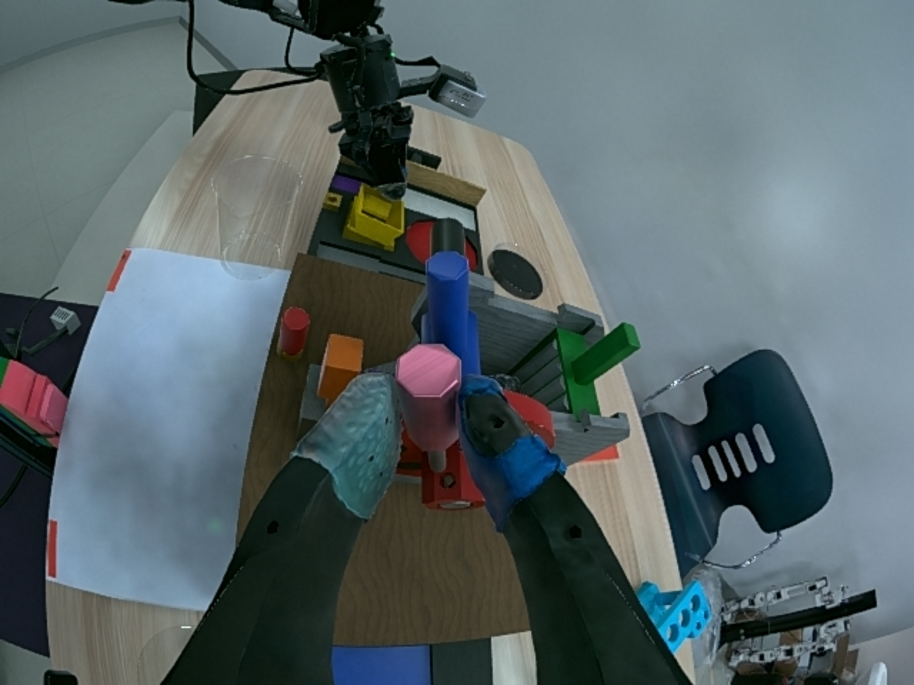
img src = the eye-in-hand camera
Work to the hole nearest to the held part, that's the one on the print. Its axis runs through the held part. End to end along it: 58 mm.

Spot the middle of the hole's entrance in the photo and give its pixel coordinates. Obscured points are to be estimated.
(447, 480)
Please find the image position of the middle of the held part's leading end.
(438, 466)
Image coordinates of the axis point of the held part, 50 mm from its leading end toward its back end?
(429, 389)
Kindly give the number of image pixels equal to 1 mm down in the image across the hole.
2.8
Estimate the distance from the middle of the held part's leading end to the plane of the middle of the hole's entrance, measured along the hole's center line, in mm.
12 mm
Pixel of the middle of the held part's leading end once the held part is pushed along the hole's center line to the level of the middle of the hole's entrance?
(446, 476)
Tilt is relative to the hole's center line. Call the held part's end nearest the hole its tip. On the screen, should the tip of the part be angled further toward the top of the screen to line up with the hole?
Yes
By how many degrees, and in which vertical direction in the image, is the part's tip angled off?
2° down
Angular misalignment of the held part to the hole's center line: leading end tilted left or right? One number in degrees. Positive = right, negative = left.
-12
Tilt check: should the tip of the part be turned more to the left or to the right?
right
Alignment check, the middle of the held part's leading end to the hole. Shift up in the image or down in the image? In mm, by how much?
Down, 2 mm
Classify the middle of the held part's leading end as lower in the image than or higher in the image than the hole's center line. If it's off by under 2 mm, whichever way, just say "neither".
neither
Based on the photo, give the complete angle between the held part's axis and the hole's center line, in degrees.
12°
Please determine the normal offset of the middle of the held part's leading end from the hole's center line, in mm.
2 mm
